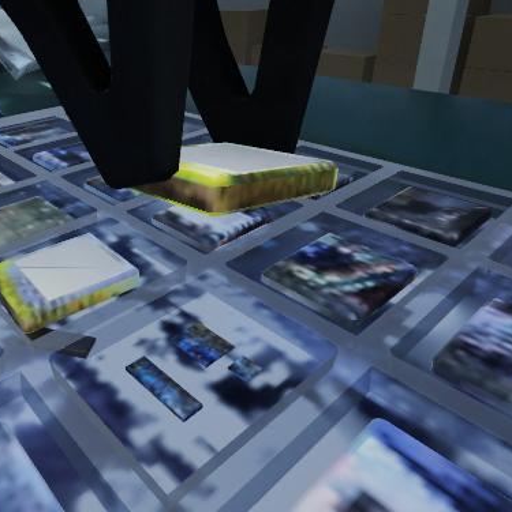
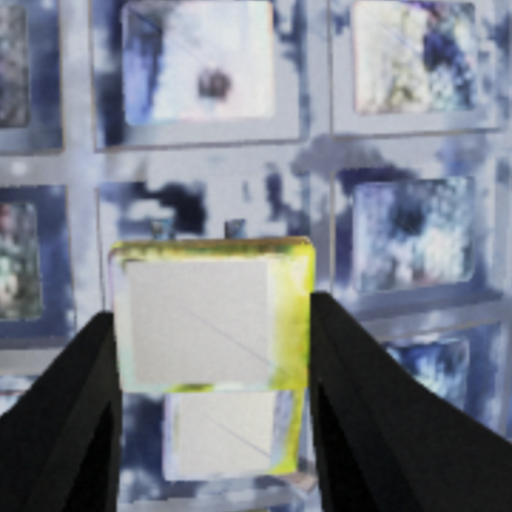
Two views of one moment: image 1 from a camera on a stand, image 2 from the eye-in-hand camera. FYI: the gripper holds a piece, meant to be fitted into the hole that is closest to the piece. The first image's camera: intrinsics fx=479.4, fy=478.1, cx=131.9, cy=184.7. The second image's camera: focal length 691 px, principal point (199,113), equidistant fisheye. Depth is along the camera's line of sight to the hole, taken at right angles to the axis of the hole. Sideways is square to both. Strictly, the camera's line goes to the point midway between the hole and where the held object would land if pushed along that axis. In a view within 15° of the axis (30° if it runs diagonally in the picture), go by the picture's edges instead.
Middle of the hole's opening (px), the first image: (193,352)
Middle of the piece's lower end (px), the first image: (219,186)
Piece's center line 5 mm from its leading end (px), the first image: (222,158)
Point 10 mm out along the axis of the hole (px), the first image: (193,312)
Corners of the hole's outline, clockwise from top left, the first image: (45,357), (207,271), (342,348), (167,495)
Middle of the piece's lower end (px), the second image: (212,311)
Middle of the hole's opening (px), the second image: (207,260)
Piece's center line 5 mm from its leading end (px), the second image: (212,324)
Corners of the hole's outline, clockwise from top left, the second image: (94,182), (310,170), (310,328), (104,346)
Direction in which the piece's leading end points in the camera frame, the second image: [0.02, -0.14, 0.99]
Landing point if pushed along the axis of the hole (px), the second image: (184,257)
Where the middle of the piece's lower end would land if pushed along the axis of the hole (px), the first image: (214,344)

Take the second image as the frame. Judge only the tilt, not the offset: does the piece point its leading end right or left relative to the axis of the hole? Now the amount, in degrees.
Right, 11°

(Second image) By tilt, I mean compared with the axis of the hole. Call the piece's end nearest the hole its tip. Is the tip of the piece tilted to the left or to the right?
The tip is tilted to the right.

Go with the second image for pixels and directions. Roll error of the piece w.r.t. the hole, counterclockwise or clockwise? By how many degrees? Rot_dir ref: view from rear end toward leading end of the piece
0°

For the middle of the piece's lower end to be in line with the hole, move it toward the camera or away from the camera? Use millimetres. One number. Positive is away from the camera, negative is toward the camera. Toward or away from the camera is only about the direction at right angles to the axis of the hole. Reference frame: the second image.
+3

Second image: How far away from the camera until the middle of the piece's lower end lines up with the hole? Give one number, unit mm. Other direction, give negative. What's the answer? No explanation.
+3

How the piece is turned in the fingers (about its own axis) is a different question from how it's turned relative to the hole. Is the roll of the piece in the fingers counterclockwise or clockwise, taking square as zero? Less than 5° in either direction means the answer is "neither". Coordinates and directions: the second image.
neither

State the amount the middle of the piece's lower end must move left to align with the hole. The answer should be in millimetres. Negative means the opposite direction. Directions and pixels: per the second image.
-4

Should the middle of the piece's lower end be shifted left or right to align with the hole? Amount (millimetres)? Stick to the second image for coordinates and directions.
Right, 4 mm
